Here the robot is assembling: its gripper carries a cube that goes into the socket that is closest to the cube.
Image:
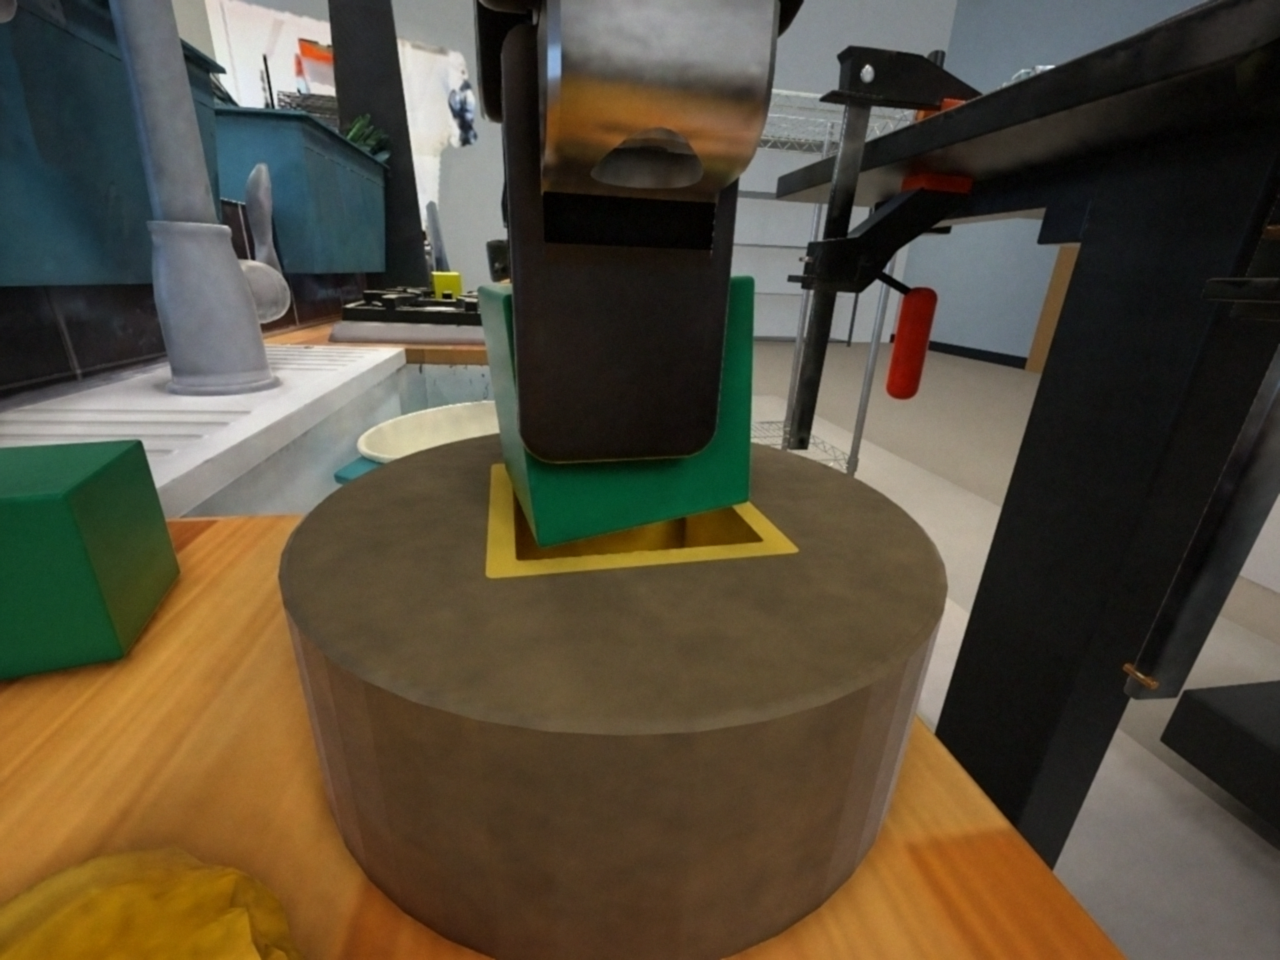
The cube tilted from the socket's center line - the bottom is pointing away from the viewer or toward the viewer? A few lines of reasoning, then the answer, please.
If it were straight, the cube would be seen about 68° from end-on
It's seen about 67° from end-on
Its tail end leans 68 - 67 = 1° toward the viewer, so its bottom points away from the viewer
=> away
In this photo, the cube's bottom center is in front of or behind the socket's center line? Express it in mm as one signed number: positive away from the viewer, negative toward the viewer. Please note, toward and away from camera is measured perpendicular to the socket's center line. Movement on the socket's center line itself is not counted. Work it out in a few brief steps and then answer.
Bottom at [616, 486], socket at [621, 501]
Gap along the axis ≈ 1.7 mm
Pushed straight in, it lands at [615, 496]
Its miss has a component of 4.2 px away from the viewer
Scale that way ≈ 2.58 px/mm
Offset = 4.2 / 2.58 = 1.6 mm
=> 1.6
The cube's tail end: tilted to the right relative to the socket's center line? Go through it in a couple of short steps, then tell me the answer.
Bottom at [616, 486]
10 mm back along its center line: [611, 422]
If it were straight, that would be at [617, 421]
The difference has a component of 6.5 px to the left
At about 6.93 px/mm, that's 6.5 / 6.93 = 0.9 mm
Its tail end leans asin(0.9 / 10) = 5° that way, so its bottom points to the right
=> no
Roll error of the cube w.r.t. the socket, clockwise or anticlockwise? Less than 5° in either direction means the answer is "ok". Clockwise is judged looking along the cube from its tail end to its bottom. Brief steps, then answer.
Across its bottom, its midline runs from [519, 505] to [703, 469]
Matched to the socket, that would run from [518, 499] to [707, 473]
So it's rolled about 7° anticlockwise
=> anticlockwise
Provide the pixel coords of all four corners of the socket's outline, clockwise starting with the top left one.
[511, 469], [689, 462], [765, 541], [515, 561]
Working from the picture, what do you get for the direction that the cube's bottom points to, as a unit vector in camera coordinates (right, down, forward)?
[0.05, 0.92, 0.38]
